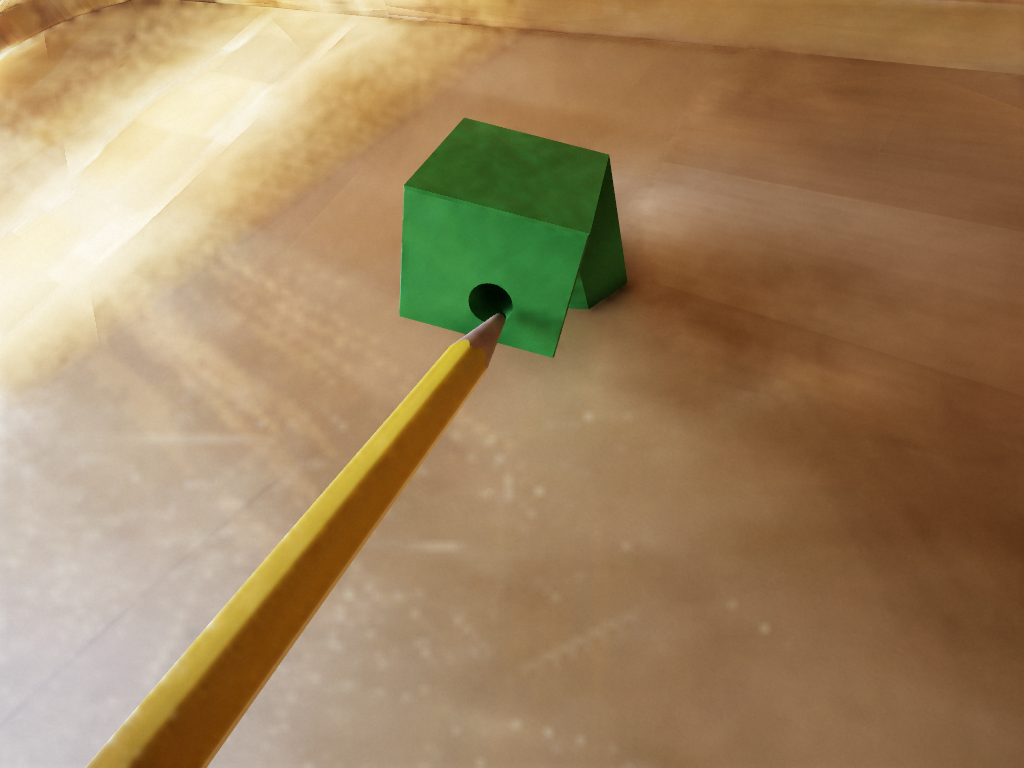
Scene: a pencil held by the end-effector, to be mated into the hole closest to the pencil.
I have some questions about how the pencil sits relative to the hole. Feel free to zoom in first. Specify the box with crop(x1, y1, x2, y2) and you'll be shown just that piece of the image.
crop(390, 220, 590, 420)
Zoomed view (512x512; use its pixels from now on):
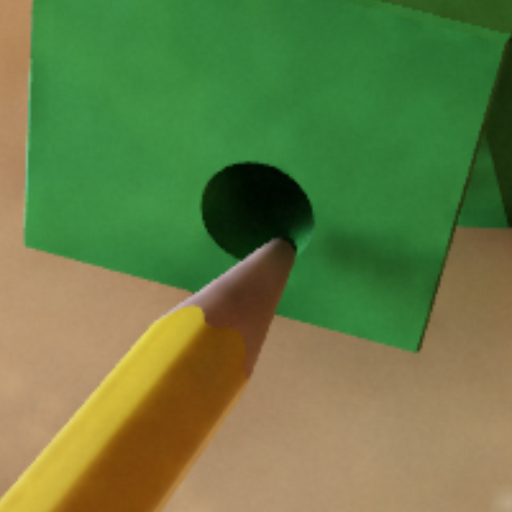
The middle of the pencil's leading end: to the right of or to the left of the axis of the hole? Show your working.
Leading end at [287, 245], hole at [257, 215]
Gap along the axis ≈ 1.7 mm
Pushed straight in, it lands at [293, 231]
Its miss has a component of 39.4 px to the right
Scale that way ≈ 14.18 px/mm
Offset = 39.4 / 14.18 = 2.8 mm
Answer: Right
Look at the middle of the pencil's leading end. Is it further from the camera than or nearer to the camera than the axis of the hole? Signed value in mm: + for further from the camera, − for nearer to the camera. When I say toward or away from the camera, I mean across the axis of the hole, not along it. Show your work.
Leading end at [287, 245], hole at [257, 215]
Gap along the axis ≈ 1.7 mm
Pushed straight in, it lands at [293, 231]
Its miss has a component of 0.6 px further from the camera
Scale that way ≈ 11.45 px/mm
Offset = 0.6 / 11.45 = 0.1 mm
Answer: 0.1
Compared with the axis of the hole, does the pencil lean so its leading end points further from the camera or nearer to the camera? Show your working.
If it were straight, the pencil would be seen about 37° from end-on
It's seen about 34° from end-on
Its tail end leans 37 - 34 = 3° nearer to the camera, so its leading end points further from the camera
Answer: Further
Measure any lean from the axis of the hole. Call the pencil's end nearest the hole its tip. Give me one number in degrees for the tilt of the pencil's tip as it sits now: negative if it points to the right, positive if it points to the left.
-9°
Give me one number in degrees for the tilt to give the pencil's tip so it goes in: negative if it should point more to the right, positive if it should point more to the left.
+9°
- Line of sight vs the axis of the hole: 36°
